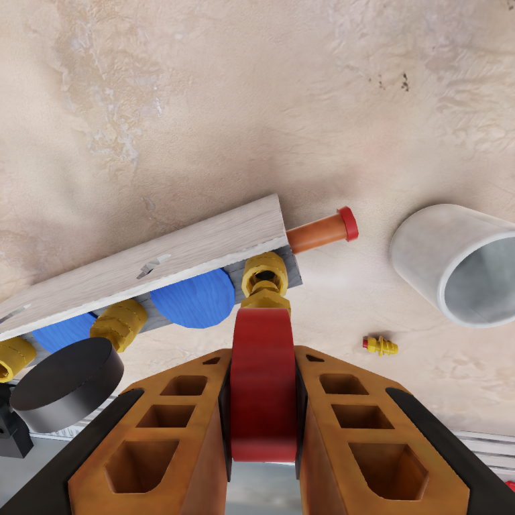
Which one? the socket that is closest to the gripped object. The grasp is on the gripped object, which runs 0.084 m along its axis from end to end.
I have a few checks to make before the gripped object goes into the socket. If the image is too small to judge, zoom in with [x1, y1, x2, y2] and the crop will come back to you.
[190, 240, 330, 380]
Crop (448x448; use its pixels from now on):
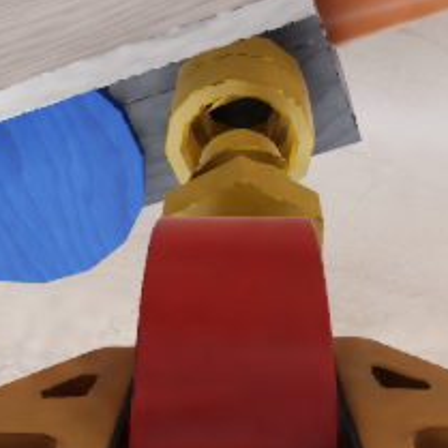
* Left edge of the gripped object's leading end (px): [201, 159]
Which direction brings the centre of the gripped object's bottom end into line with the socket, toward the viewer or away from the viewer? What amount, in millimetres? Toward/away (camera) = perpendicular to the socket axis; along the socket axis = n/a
Away, 2.8 mm
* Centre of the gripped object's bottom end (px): [240, 160]
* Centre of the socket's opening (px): [239, 146]
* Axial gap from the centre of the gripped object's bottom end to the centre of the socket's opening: 9.6 mm
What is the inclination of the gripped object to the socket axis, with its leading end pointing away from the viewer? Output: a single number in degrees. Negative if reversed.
1
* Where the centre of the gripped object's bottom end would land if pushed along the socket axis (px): [241, 134]
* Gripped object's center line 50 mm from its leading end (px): [243, 365]
